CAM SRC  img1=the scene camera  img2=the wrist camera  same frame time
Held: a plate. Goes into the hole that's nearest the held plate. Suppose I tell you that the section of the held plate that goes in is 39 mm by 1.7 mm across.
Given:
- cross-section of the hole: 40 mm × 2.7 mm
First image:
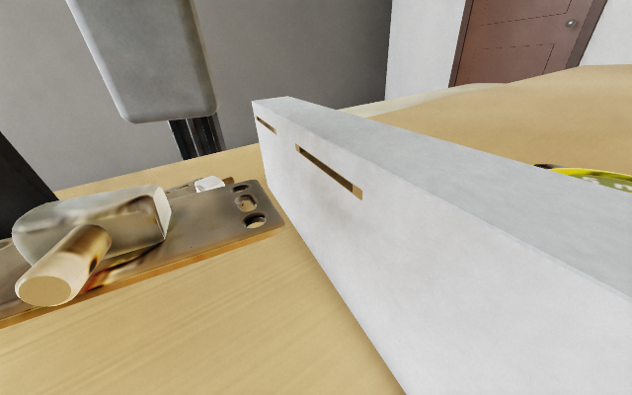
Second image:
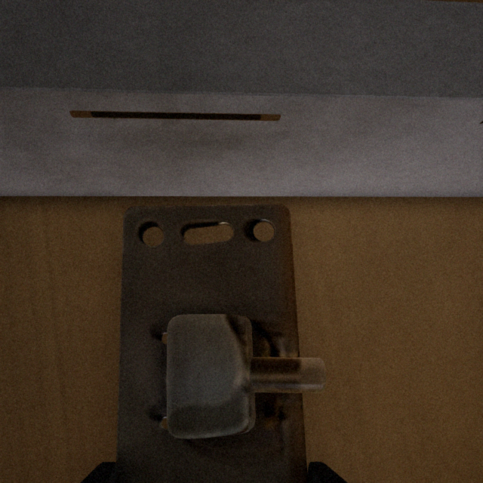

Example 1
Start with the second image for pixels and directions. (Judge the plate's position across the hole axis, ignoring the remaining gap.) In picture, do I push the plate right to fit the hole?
No
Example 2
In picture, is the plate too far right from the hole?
Yes
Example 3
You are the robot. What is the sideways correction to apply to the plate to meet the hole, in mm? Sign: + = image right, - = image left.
-6.4 mm
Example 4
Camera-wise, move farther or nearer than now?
Nearer
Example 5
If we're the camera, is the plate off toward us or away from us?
away from us
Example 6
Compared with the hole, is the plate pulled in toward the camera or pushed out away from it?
Pushed out
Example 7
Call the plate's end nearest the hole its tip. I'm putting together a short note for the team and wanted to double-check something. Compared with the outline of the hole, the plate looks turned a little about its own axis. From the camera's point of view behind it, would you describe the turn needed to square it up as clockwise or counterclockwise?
Clockwise
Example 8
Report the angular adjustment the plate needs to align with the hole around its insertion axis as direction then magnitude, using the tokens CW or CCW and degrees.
CW 5.9
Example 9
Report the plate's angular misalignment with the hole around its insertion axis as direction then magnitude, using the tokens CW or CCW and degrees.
CCW 5.9
